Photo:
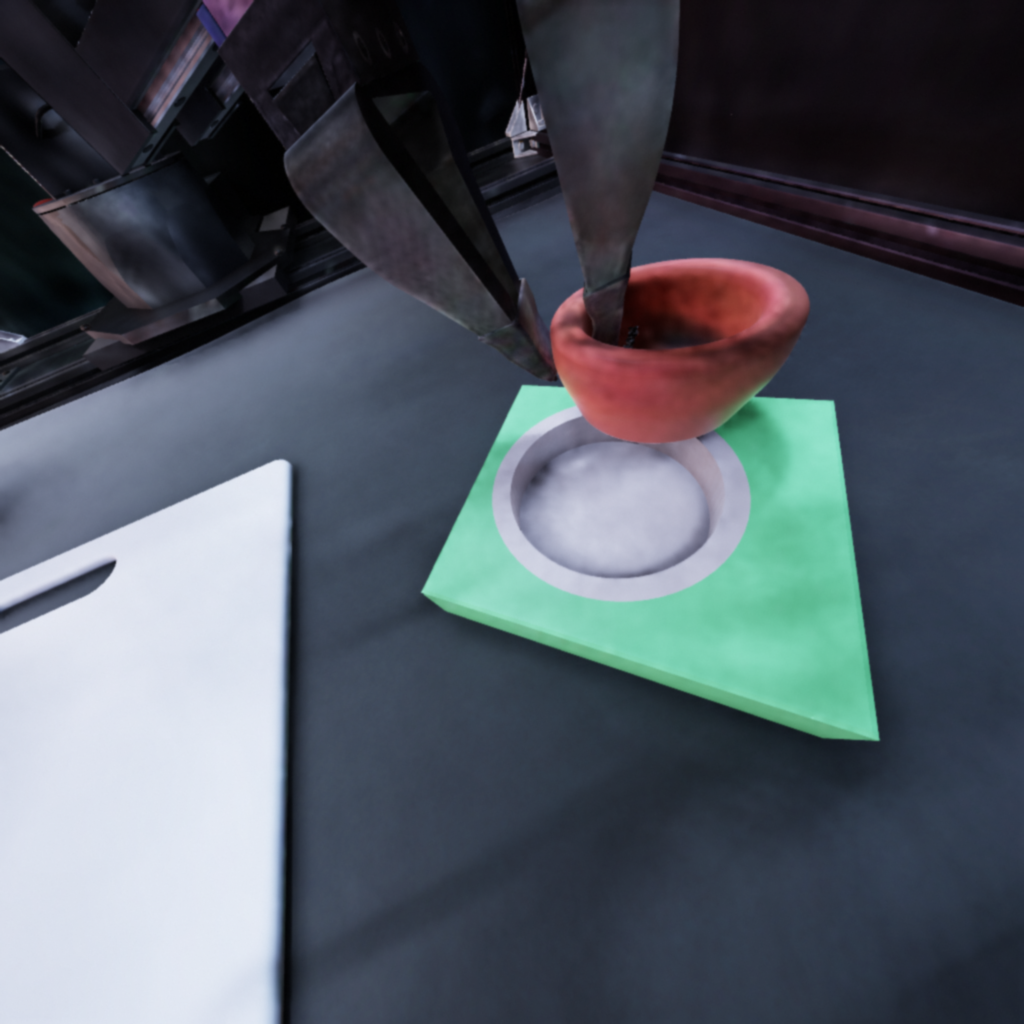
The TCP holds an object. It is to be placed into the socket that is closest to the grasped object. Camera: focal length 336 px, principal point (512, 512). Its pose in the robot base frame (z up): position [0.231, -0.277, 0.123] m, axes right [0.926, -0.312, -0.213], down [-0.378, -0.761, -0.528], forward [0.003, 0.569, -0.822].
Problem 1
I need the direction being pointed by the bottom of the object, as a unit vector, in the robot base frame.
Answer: [-0.05, -0.09, -1.00]

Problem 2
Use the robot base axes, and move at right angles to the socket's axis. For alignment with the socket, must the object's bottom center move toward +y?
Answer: no

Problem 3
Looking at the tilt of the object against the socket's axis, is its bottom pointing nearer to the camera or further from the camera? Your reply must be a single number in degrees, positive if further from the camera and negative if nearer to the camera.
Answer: -6

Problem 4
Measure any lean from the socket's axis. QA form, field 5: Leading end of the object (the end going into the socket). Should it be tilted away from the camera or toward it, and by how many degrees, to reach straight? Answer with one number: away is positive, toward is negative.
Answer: 6°

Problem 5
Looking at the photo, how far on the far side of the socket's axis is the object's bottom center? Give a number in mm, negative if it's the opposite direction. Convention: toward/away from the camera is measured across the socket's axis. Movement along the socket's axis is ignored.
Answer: 32.9

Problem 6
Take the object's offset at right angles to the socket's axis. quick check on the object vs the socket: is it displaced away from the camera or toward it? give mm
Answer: away from the camera, 32.9 mm

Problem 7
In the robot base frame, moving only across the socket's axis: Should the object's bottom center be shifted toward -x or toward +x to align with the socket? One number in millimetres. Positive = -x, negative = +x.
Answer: 28.0
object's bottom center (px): (653, 396)
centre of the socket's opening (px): (609, 482)
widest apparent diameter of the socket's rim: 215 px
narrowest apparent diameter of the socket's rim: 167 px
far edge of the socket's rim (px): (619, 411)
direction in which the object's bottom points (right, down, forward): [0.20, 0.61, 0.77]
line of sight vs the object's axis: 56°
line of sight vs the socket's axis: 37°
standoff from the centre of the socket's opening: 10.0 mm
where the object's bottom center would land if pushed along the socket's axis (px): (649, 417)
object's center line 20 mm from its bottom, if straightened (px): (661, 345)
